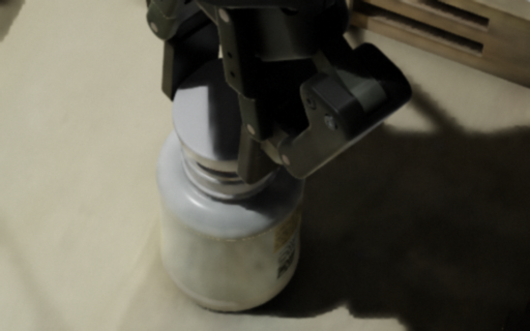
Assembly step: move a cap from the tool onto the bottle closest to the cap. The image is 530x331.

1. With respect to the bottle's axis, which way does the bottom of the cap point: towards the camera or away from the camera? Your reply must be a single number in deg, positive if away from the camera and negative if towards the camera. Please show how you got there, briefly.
Bottom at (231, 119)
10 mm back along its center line: (227, 109)
If it were straight, that would be at (231, 105)
The difference has a component of 3.4 px towards the camera
At about 2.42 px/mm, that's 3.4 / 2.42 = 1.4 mm
Its rear end leans asin(1.4 / 10) = 8° that way, so its bottom points away from the camera
Answer: +8
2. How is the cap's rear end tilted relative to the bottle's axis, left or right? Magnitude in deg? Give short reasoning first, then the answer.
Bottom at (231, 119)
10 mm back along its center line: (227, 109)
If it were straight, that would be at (231, 105)
The difference has a component of 4.3 px left
At about 2.79 px/mm, that's 4.3 / 2.79 = 1.5 mm
Its rear end leans asin(1.5 / 10) = 9° that way, so its bottom points right
Answer: 9° left
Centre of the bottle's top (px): (231, 135)
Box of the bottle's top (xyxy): [183, 94, 278, 176]
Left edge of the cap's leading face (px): (176, 122)
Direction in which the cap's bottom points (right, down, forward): [0.13, 0.34, 0.93]
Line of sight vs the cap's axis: 23°
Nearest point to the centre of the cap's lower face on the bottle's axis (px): (231, 119)
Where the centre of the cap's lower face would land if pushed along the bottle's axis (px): (231, 134)
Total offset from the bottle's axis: 0.3 mm
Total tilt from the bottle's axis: 12°
